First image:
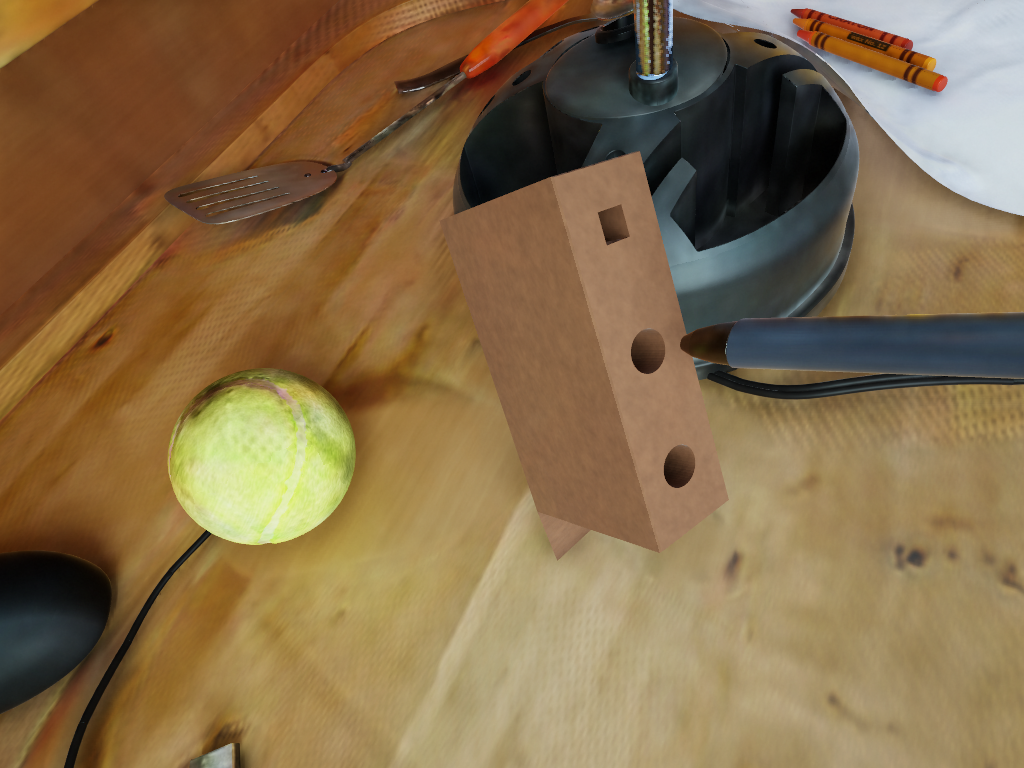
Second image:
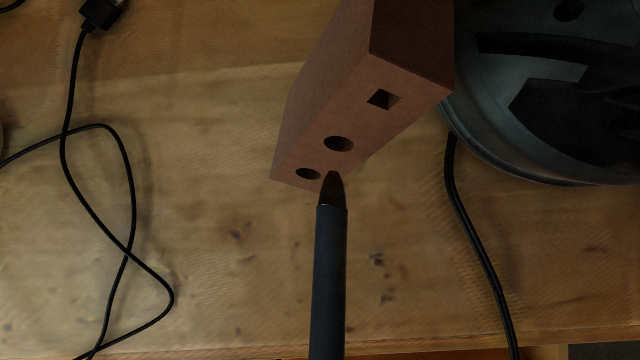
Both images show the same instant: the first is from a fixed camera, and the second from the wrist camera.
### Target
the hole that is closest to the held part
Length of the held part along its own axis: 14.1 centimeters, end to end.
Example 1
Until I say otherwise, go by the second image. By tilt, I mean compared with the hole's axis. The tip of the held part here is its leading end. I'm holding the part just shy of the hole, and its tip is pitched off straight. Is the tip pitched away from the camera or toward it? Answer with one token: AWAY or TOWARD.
TOWARD
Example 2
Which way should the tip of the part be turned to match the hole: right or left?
Right
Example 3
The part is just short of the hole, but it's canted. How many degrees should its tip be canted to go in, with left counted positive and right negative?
-6°
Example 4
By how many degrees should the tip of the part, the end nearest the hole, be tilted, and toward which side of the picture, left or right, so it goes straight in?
6° to the right
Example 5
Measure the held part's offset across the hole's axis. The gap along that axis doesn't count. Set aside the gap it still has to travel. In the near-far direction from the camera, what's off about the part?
It's too near the camera.
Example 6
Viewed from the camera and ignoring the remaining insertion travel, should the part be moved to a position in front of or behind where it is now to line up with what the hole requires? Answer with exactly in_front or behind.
behind
